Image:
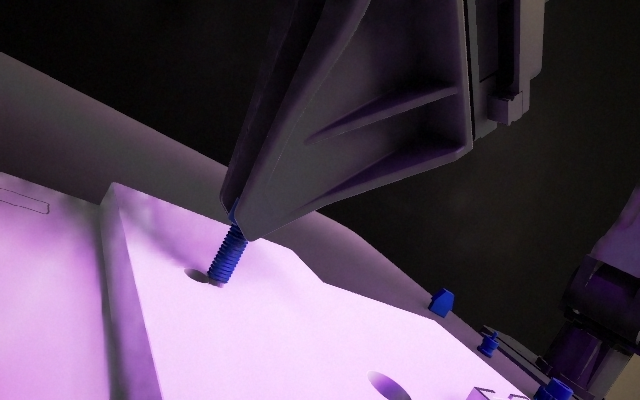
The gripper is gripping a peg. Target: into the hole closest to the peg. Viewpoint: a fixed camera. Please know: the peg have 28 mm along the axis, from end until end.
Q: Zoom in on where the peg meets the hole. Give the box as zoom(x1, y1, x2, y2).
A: zoom(160, 210, 260, 310)
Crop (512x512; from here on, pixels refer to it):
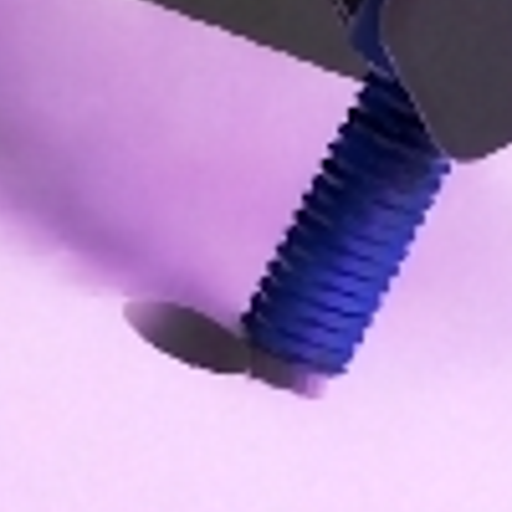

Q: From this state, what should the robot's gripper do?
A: Swing the peg's top 2° towards the camera, pivoting on its leading end. Shift the peg 6.3 mm left and 1.0 mm towards the camera. Then push it straight in.
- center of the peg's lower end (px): (292, 347)
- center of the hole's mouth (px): (188, 333)
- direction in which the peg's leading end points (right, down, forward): [-0.46, 0.89, 0.04]
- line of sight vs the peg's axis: 72°
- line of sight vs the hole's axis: 69°
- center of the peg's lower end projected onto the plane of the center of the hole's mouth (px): (278, 372)
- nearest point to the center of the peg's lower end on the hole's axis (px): (202, 308)
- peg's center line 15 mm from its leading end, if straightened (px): (401, 151)
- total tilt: 3°
